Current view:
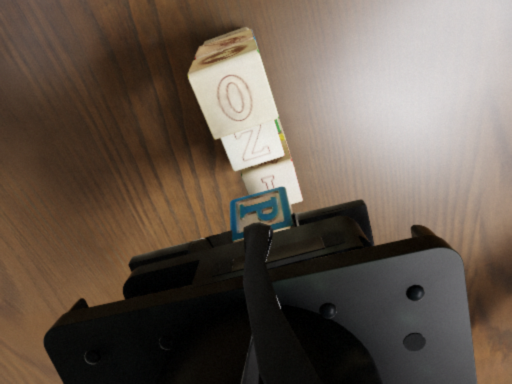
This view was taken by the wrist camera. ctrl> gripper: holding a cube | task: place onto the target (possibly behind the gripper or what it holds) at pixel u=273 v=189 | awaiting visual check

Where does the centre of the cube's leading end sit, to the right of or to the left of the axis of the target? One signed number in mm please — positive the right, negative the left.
-7
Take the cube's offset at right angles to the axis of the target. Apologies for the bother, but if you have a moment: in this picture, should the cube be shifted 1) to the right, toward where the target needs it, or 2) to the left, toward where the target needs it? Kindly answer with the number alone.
1
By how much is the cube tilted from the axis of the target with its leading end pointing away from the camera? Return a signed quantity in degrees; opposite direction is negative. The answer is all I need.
-8
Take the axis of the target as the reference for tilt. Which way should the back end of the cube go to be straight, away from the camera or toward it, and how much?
Toward the camera, 8 degrees.
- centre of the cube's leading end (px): (264, 212)
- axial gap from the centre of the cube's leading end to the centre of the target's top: 20 mm
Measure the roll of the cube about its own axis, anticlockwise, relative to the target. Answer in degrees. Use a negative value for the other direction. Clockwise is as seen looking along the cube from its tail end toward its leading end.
0
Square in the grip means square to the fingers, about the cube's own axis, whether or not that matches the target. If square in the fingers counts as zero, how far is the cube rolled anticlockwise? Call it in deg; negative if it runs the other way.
+2
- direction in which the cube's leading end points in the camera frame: [-0.07, -0.63, 0.77]
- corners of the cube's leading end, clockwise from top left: (229, 199), (284, 184), (296, 224), (246, 237)
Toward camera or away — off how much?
2 mm away from the camera.
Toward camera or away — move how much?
2 mm toward the camera.
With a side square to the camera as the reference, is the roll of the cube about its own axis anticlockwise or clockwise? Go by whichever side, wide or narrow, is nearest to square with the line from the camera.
anticlockwise
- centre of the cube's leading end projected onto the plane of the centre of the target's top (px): (261, 193)
